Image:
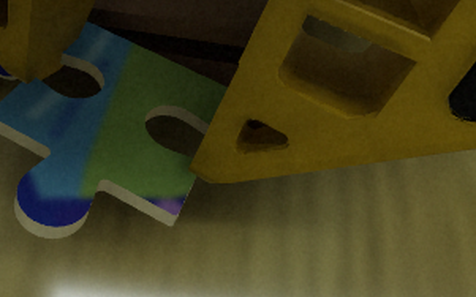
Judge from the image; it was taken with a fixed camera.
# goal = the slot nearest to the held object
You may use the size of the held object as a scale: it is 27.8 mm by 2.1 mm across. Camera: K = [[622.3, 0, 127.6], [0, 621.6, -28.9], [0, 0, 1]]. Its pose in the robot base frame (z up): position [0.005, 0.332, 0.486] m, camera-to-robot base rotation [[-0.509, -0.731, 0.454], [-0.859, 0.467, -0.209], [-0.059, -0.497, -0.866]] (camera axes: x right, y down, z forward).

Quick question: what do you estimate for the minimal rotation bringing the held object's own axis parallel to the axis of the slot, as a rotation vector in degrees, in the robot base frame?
[4, -6, 10]
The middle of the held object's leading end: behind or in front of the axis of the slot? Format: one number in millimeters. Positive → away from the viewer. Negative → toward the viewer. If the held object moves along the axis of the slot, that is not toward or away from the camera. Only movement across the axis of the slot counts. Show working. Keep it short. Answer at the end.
Leading end at (157, 59), slot at (164, 44)
Gap along the axis ≈ 4.8 mm
Pushed straight in, it lands at (161, 44)
Its miss has a component of 0.9 px away from the viewer
Scale that way ≈ 4.79 px/mm
Offset = 0.9 / 4.79 = 0.2 mm
Final answer: +0.2
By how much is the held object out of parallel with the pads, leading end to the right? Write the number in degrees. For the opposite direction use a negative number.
-2
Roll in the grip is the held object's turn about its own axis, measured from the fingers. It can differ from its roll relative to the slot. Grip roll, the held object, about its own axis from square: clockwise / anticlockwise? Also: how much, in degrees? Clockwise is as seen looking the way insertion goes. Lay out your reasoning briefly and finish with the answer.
Across its leading end, its midline runs from (85, 25) to (234, 96)
Square in the fingers, that would run from (85, 25) to (234, 96)
So it's rolled about 0°
Final answer: 0°
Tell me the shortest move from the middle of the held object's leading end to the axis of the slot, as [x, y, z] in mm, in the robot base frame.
[-0.2, -0.4, 0.1]
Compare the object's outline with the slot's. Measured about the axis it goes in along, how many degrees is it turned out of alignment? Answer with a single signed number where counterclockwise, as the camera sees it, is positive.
-11 degrees
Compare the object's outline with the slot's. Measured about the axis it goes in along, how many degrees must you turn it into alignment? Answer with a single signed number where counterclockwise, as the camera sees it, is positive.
+11 degrees
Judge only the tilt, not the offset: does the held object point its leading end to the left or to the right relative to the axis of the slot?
Right
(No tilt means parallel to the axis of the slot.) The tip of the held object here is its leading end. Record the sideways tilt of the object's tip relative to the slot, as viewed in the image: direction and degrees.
Right, 12°
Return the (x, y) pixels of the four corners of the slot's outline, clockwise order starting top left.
(82, 22), (251, 48), (248, 66), (82, 40)
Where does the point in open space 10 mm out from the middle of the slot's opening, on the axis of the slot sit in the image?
(155, 77)
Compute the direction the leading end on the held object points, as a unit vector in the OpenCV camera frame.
[0.40, -0.36, 0.85]
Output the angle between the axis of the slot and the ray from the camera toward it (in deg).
34°
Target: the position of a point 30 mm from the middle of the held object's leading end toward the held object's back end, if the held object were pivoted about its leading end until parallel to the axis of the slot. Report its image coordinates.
(120, 193)
